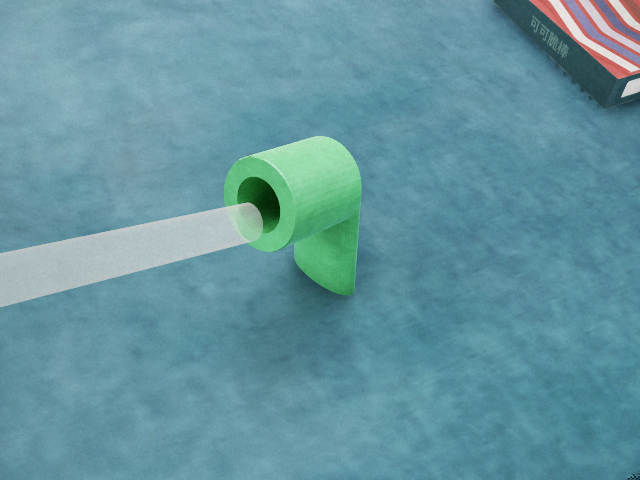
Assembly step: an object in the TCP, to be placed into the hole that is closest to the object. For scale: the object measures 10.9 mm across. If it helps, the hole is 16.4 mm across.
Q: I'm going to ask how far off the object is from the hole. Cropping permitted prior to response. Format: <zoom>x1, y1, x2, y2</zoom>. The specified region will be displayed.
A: <zoom>120, 100, 350, 330</zoom>
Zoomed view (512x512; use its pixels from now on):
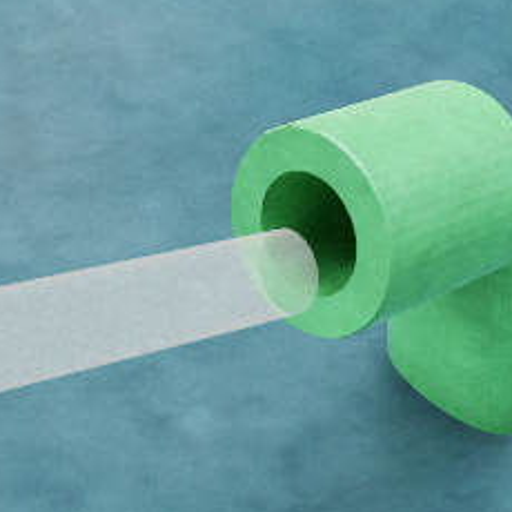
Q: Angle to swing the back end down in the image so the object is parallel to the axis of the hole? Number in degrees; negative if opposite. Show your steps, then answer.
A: Leading end at (288, 271)
30 mm back along its center line: (87, 318)
If it were straight, that would be at (102, 344)
The difference has a component of 29.8 px up in the image
At about 8.96 px/mm, that's 29.8 / 8.96 = 3.3 mm
Its back end leans asin(3.3 / 30) = 6° that way, so its leading end points down in the image
Answer: 6
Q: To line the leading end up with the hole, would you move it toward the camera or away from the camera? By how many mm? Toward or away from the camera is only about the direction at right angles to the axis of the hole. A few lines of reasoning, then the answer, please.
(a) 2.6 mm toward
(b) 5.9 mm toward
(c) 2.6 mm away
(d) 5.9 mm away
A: Leading end at (288, 271), hole at (307, 234)
Gap along the axis ≈ 3.0 mm
Pushed straight in, it lands at (304, 265)
Its miss has a component of 13.9 px away from the camera
Scale that way ≈ 5.39 px/mm
Offset = 13.9 / 5.39 = 2.6 mm
Answer: a
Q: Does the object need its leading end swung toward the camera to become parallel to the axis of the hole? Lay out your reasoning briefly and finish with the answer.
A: Leading end at (288, 271)
30 mm back along its center line: (87, 318)
If it were straight, that would be at (102, 344)
The difference has a component of 4.8 px away from the camera
At about 5.2 px/mm, that's 4.8 / 5.2 = 0.9 mm
Its back end leans asin(0.9 / 30) = 2° that way, so its leading end points toward the camera
Answer: No
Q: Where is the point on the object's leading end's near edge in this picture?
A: (315, 261)
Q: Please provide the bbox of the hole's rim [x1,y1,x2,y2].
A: [261, 170, 356, 296]
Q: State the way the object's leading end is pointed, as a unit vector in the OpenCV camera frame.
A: [0.68, -0.19, 0.71]
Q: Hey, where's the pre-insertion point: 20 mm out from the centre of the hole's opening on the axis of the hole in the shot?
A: (190, 278)
